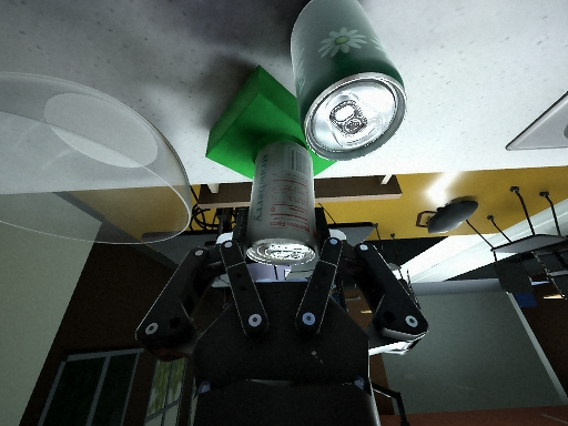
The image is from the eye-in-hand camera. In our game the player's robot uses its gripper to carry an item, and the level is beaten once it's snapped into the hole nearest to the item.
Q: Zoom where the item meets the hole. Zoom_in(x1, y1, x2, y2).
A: zoom_in(210, 70, 430, 290)
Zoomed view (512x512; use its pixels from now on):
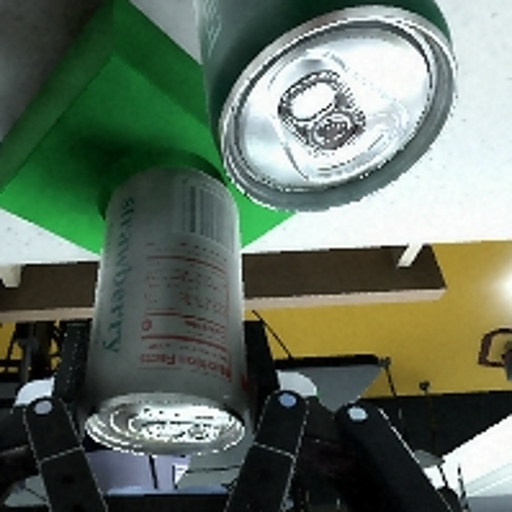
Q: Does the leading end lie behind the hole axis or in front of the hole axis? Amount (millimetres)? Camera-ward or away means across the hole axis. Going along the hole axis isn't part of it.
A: 0.6 mm in front
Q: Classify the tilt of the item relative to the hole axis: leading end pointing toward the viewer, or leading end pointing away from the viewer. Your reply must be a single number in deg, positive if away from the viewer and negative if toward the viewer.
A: 1
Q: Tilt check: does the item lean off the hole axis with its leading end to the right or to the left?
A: right
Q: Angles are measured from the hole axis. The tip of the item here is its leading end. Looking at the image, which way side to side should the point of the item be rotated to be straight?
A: Left
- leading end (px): [172, 205]
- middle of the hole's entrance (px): [161, 201]
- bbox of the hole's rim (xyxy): [96, 147, 227, 243]
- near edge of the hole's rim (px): [158, 147]
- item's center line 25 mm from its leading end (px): [171, 249]
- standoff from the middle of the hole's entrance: 3.6 mm
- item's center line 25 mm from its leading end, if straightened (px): [175, 250]
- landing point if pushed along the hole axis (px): [172, 199]
